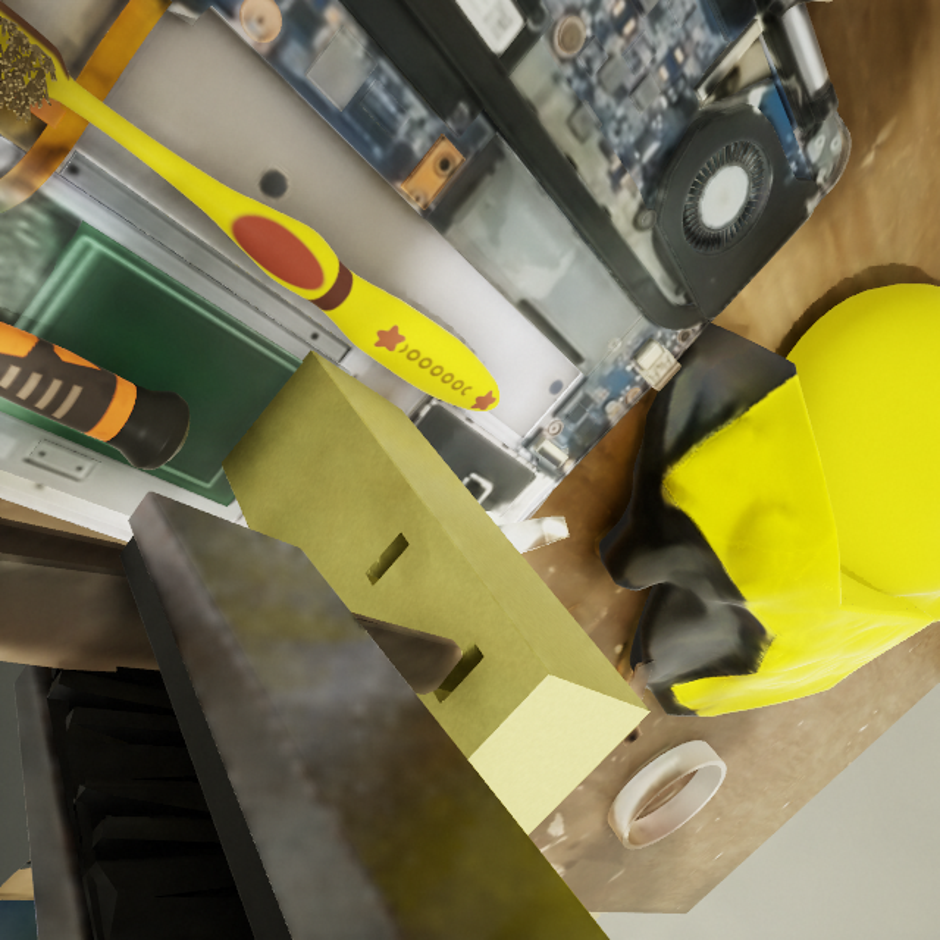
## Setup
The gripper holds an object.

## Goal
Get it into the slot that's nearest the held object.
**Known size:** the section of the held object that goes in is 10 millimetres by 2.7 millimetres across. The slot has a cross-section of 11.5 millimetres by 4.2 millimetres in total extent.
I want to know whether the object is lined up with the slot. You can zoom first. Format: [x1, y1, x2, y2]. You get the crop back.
[370, 610, 530, 770]
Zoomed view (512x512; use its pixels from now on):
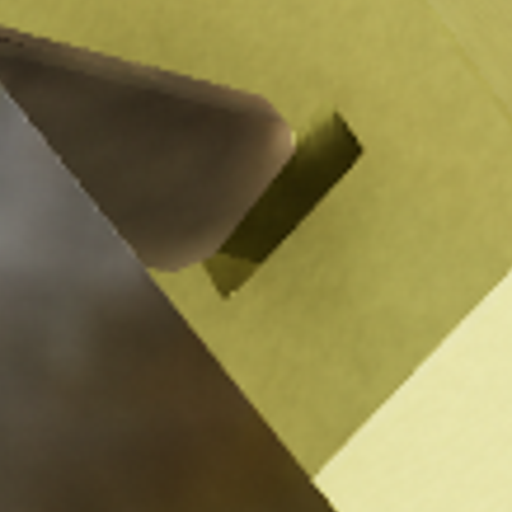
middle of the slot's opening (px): (277, 199)
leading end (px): (242, 189)
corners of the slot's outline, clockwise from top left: (328, 95), (366, 152), (225, 304), (191, 244)
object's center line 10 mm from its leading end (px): (132, 170)
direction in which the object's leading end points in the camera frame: [0.52, 0.31, 0.80]
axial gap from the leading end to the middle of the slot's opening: 3.7 mm
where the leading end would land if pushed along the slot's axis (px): (285, 202)
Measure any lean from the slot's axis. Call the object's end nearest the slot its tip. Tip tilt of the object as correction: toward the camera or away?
As correction, the tip should be tilted 7° toward the camera.
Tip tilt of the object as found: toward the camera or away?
As found, the tip is tilted 7° away from the camera.
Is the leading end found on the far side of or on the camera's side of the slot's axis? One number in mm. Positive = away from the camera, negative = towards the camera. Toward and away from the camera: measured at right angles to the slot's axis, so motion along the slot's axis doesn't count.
-0.6
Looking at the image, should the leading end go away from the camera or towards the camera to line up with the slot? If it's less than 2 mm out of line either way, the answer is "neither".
neither
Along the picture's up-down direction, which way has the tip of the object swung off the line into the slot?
Upward
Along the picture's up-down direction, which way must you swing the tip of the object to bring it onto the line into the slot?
Downward
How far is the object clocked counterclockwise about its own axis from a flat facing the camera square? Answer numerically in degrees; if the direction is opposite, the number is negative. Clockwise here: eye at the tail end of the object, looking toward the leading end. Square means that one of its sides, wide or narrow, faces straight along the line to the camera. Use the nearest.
-34
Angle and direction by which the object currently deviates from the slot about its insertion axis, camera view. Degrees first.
5° counterclockwise
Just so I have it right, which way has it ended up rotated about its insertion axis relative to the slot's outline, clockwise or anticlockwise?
Anticlockwise
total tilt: 8°
